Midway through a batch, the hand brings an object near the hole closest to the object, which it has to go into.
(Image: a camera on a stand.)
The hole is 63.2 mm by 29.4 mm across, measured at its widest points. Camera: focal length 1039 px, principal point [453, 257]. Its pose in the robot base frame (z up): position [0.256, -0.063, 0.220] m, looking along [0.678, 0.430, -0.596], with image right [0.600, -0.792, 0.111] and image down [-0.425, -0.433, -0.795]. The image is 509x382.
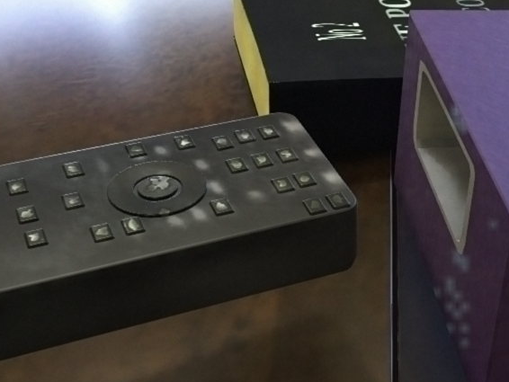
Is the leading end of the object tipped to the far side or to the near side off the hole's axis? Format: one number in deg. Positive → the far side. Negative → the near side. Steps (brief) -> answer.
If it were straight, the object would be seen about 82° from end-on
It's seen about 73° from end-on
Its rear end leans 82 - 73 = 9° to the near side, so its leading end points to the far side
Final answer: 9
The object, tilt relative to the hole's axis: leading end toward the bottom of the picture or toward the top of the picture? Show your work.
Leading end at [326, 185]
50 mm back along its center line: [161, 222]
If it were straight, that would be at [154, 192]
The difference has a component of 29.2 px toward the bottom of the picture
At about 3.49 px/mm, that's 29.2 / 3.49 = 8.4 mm
Its rear end leans asin(8.4 / 50) = 10° that way, so its leading end points toward the top of the picture
Final answer: Up
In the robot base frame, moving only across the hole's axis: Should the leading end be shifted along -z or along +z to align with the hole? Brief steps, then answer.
Move toward the bottom of the picture ≈ -8.5 mm, along [-0.34, -0.42, -0.84]
Move to the far side ≈ 9.4 mm, along [0.52, 0.66, -0.54]
z: -8.5 × -0.84 + 9.4 × -0.54 = 2.1 mm
Final answer: +z
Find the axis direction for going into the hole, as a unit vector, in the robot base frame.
[0.78, -0.63, 0.00]
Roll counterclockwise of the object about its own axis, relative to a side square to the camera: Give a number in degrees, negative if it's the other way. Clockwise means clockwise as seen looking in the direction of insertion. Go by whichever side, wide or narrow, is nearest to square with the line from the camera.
-36
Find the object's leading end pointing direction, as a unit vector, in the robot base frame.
[0.90, -0.43, 0.05]
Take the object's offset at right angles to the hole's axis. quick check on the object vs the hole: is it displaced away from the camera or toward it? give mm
toward the camera, 9.4 mm
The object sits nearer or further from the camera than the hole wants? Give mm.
Nearer, 9.4 mm.
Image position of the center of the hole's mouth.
[440, 153]
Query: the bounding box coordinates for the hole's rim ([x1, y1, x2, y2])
[415, 66, 471, 248]
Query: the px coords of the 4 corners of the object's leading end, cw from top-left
[293, 111], [361, 202], [361, 265], [295, 170]
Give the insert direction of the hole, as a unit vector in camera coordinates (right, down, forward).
[0.96, -0.06, 0.26]
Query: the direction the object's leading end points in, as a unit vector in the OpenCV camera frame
[0.89, -0.24, 0.40]
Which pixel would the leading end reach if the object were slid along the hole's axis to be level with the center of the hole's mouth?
[449, 179]
